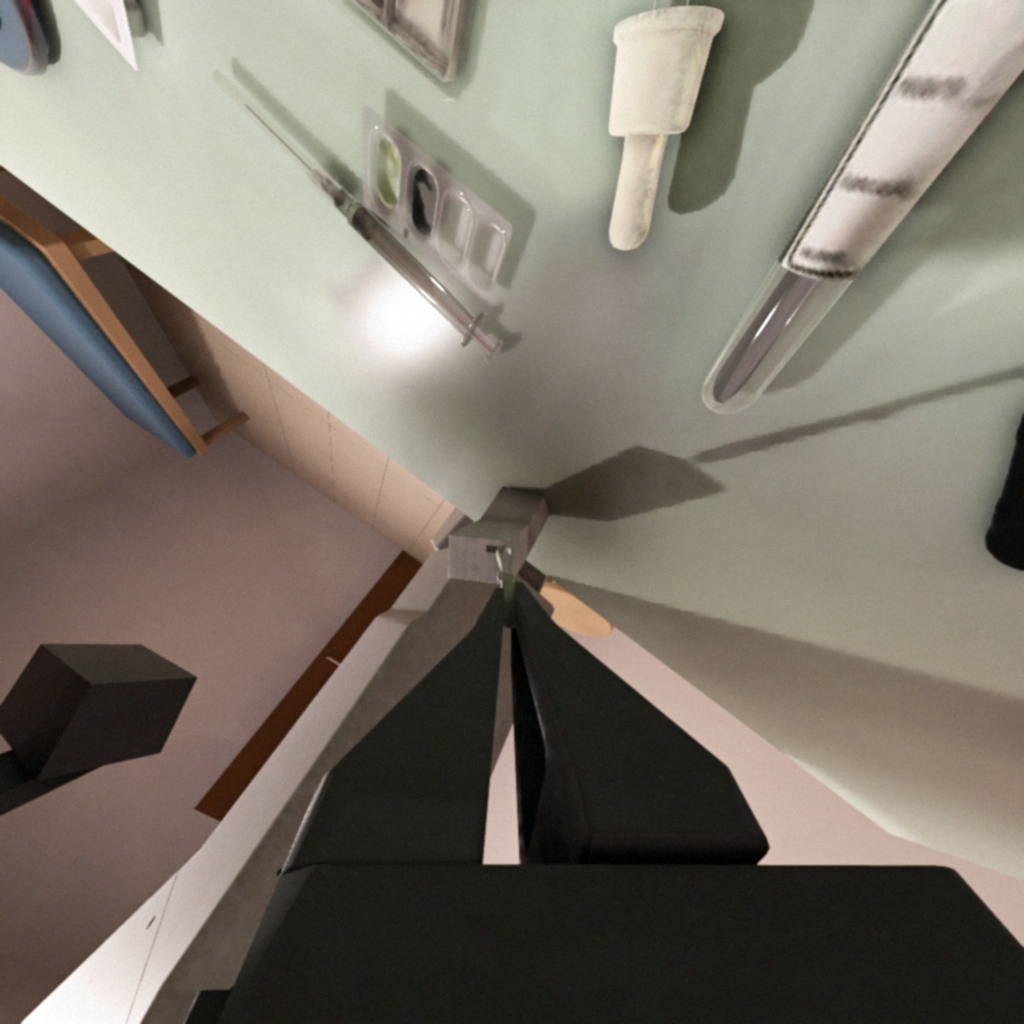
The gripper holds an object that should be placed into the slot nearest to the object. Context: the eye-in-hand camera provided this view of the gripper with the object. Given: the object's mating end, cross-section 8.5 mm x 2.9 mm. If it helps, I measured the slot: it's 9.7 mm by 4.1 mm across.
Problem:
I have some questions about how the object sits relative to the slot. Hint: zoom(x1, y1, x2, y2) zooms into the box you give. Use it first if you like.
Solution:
zoom(460, 500, 560, 600)
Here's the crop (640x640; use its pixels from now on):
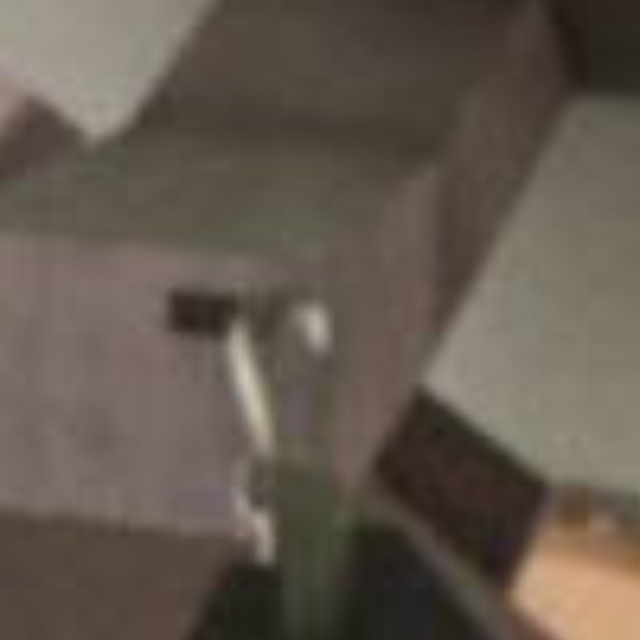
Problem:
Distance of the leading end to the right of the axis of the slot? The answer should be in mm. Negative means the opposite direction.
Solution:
6.3
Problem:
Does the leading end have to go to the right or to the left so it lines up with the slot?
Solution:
left
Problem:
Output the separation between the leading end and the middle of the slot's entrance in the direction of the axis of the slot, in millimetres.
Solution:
1.9
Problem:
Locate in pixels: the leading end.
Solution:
(286, 300)
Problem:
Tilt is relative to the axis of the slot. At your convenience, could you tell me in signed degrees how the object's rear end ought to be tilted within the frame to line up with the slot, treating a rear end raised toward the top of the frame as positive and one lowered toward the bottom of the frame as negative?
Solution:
+2°
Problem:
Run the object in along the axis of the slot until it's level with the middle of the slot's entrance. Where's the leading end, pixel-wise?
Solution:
(291, 295)
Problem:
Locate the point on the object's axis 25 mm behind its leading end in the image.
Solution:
(291, 398)
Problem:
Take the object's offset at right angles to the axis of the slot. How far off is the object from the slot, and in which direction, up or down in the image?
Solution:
2.2 mm up
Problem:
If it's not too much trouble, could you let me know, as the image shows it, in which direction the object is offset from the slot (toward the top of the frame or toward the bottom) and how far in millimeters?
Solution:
Toward the top of the frame, 2.2 mm
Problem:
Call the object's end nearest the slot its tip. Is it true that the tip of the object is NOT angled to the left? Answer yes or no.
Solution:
no
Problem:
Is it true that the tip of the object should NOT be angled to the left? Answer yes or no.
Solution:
yes
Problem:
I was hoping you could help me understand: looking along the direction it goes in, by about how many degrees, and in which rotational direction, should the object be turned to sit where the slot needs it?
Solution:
7° counterclockwise
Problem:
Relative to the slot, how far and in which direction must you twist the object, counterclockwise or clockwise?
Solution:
Twist it 7° counterclockwise.
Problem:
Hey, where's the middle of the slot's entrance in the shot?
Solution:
(221, 316)
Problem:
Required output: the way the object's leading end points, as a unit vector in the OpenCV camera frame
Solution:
[-0.04, -0.18, 0.98]
